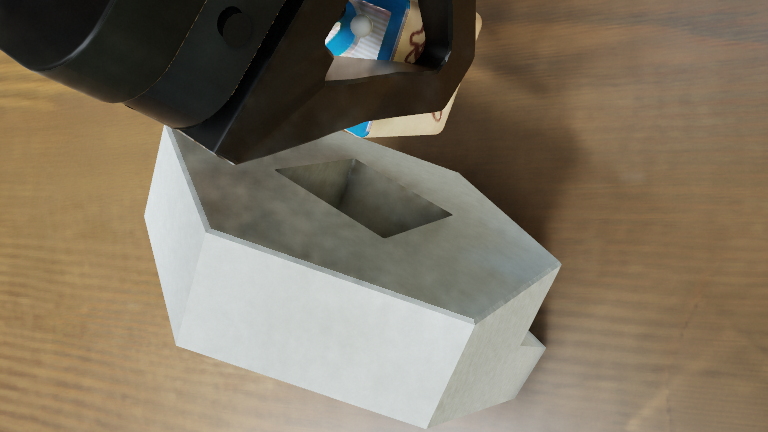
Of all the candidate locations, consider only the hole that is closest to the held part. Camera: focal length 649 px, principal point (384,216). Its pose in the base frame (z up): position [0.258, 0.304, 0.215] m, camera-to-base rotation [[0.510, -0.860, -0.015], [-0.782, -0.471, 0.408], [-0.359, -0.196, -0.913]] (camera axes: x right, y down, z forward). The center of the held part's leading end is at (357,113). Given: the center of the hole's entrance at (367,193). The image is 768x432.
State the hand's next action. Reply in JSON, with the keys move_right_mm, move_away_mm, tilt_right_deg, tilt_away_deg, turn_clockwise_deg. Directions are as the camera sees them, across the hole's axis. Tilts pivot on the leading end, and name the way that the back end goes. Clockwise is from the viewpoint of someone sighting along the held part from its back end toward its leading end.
{"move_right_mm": 8.4, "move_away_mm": -9.5, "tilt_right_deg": 1, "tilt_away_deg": 0, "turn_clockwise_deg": -4}
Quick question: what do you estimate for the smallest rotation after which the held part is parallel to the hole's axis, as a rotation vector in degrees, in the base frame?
[0, 0, -1]
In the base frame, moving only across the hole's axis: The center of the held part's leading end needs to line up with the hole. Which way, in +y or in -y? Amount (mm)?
12.0 mm -y
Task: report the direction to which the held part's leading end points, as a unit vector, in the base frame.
[-0.92, -0.02, -0.40]
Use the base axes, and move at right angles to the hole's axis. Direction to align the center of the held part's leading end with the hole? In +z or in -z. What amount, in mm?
3.7 mm +z
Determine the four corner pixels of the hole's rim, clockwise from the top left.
(273,169), (354,158), (453,215), (384,238)
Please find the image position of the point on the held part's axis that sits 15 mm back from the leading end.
(376,51)
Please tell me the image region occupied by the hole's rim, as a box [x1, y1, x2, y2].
[273, 158, 453, 238]
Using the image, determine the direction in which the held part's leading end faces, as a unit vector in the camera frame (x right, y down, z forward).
[-0.31, 0.87, 0.37]
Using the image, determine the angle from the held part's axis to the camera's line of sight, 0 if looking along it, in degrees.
76
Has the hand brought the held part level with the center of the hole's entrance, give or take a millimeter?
no
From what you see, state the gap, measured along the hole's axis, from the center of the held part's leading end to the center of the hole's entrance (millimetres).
14.4
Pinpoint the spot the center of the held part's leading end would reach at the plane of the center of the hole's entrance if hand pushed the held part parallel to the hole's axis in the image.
(338,168)
